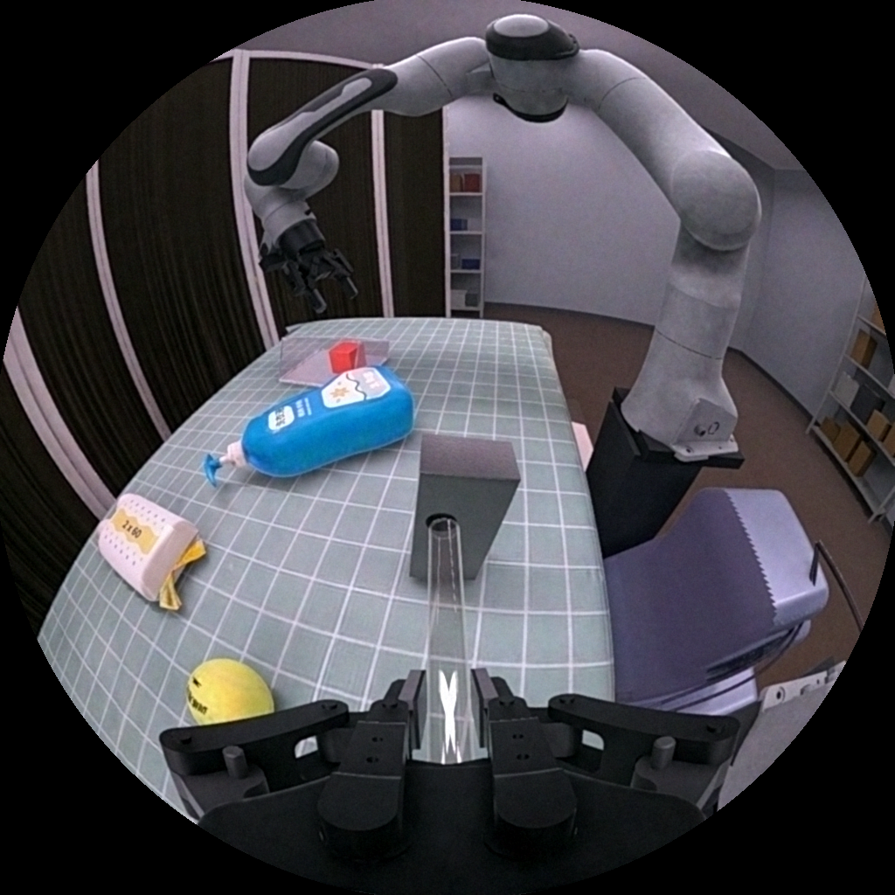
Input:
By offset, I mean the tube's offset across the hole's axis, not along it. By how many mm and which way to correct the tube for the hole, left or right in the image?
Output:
2 mm left

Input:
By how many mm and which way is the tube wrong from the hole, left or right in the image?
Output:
2 mm right

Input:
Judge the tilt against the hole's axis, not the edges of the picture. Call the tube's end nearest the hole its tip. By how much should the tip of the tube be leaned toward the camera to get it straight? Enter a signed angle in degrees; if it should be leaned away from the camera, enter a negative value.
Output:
7°

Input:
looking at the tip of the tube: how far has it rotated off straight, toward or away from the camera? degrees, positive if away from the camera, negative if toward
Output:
+7°

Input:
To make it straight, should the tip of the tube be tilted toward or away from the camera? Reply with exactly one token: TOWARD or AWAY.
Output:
TOWARD
